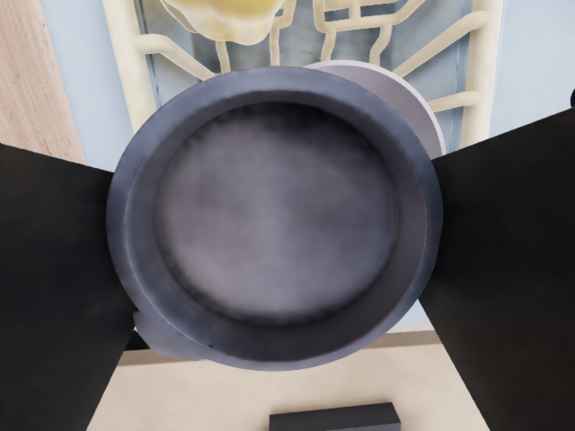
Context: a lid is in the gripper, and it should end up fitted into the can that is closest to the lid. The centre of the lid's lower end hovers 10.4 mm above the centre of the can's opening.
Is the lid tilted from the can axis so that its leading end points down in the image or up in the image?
up

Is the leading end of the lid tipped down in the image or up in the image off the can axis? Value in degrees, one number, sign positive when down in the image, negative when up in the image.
-5

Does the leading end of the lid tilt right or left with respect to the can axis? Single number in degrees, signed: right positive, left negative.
0

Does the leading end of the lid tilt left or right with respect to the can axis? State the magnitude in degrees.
0°

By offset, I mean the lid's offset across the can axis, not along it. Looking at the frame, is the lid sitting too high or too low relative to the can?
Too low

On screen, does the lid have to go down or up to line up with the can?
Up

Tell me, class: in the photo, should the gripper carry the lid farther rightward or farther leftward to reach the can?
It should carry it farther rightward.

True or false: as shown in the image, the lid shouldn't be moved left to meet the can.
True

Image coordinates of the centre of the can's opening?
(336, 185)

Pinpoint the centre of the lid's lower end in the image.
(279, 230)

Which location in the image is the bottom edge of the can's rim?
(331, 282)

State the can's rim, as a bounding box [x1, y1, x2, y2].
[228, 65, 442, 281]

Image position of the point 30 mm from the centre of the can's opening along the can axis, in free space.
(380, 213)

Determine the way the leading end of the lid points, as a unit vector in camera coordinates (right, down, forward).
[-0.04, -0.36, 0.93]
